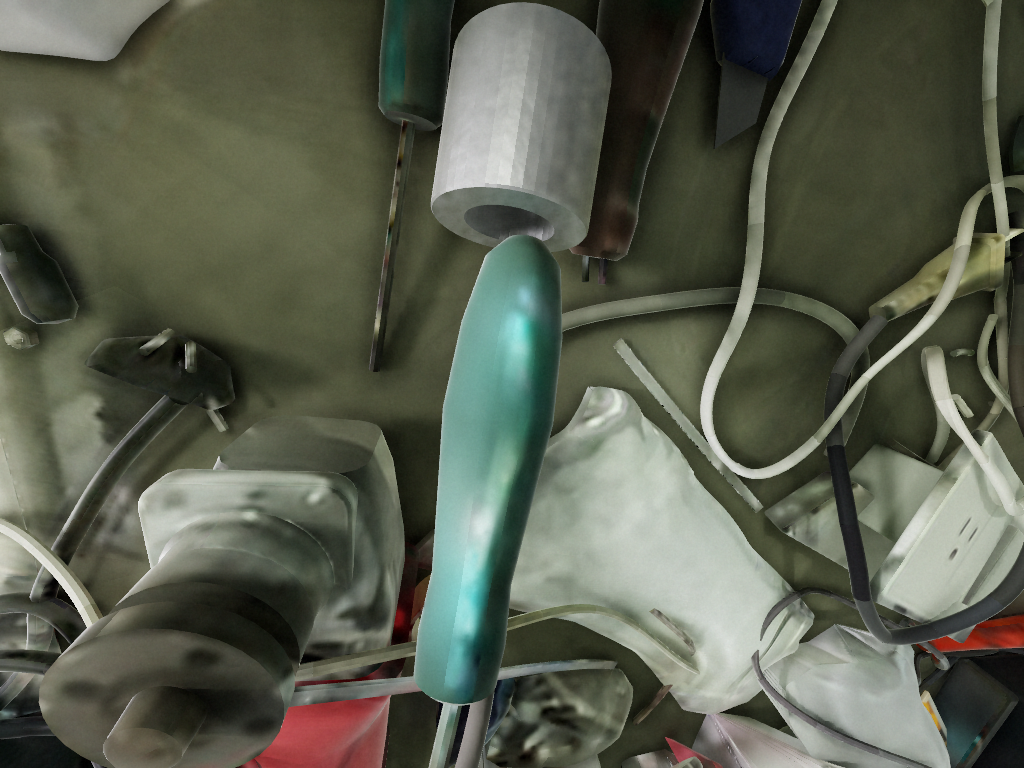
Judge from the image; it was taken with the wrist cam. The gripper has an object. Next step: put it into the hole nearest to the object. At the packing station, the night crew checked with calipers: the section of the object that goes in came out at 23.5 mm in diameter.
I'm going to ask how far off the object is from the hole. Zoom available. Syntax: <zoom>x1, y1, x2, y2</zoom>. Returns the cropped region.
<zoom>320, 170, 710, 560</zoom>
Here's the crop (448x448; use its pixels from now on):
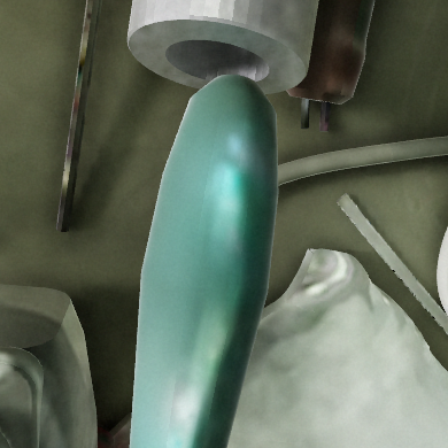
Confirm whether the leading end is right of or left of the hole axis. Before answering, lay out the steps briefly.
Leading end at x=239, y=83, hole at x=217, y=64
Gap along the axis ≈ 1.4 mm
Pushed straight in, it lands at x=240, y=77
Its miss has a component of 24.4 px right
Scale that way ≈ 4.21 px/mm
Offset = 24.4 / 4.21 = 5.8 mm
Answer: Right
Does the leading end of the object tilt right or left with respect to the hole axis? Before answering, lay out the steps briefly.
Leading end at x=239, y=83
50 mm back along its center line: x=202, y=284
If it were straight, that would be at x=208, y=284
The difference has a component of 7.0 px left
At about 4.21 px/mm, that's 7.0 / 4.21 = 1.7 mm
Its rear end leans asin(1.7 / 50) = 2° that way, so its leading end points right
Answer: Right
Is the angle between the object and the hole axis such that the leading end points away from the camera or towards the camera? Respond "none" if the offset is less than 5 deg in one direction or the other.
Away
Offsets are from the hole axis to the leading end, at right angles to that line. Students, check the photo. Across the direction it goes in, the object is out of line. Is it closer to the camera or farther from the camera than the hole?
Farther
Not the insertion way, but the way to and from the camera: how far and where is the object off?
6.0 mm too far from the camera
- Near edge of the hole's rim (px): x=219, y=41
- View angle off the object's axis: 61 deg
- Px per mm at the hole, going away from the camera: 1.7
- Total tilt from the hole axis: 10 deg
